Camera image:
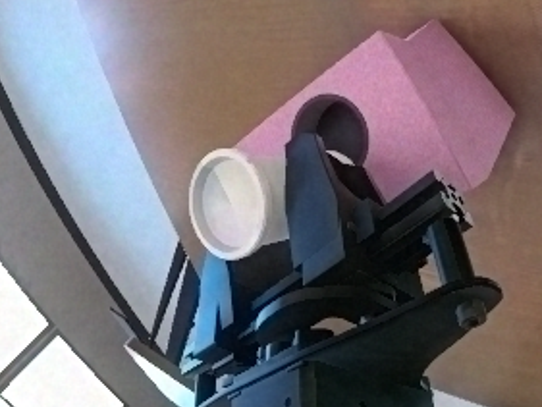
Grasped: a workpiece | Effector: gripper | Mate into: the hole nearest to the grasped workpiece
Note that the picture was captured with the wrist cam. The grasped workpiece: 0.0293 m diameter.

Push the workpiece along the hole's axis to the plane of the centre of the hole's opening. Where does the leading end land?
[345, 187]

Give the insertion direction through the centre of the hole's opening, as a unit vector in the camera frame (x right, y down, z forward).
[0.54, -0.19, 0.82]

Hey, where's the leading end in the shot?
[327, 193]

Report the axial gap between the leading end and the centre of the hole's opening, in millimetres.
12.9

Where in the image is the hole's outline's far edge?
[295, 147]

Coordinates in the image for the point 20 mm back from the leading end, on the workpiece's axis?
[292, 196]

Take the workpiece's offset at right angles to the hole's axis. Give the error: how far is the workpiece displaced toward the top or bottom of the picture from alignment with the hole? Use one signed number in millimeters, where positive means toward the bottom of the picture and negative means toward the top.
+18.9 mm

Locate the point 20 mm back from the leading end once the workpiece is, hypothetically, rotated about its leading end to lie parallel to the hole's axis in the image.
[294, 203]

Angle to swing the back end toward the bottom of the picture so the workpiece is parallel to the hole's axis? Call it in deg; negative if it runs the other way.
6

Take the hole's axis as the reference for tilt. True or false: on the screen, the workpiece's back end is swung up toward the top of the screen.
True

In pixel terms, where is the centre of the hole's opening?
[328, 138]
